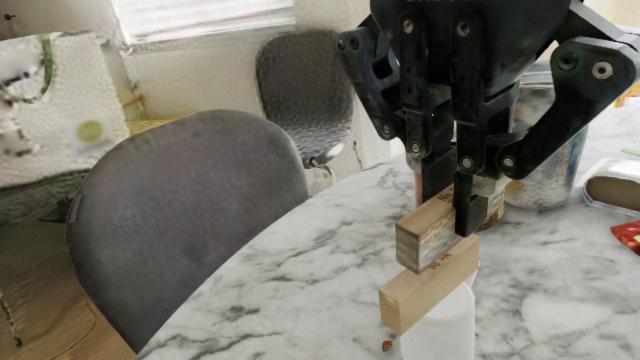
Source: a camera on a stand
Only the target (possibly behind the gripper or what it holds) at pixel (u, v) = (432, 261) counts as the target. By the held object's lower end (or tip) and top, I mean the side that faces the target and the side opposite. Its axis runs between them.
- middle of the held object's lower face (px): [452, 233]
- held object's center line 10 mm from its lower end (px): [453, 218]
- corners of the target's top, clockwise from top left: [376, 289], [459, 227], [481, 236], [397, 303]
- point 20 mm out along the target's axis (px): [431, 232]
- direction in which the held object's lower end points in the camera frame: [0.11, 0.85, 0.51]
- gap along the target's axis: 21.7 mm
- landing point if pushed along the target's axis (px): [452, 264]
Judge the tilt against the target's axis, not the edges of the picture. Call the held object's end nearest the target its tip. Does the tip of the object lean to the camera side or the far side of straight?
It leans to the far side, by 4°.
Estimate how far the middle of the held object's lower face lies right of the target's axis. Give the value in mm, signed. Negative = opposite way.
10.8
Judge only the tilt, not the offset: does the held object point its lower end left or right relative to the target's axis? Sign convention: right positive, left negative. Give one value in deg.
-3
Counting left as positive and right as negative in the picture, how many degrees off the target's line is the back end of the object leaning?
-3°
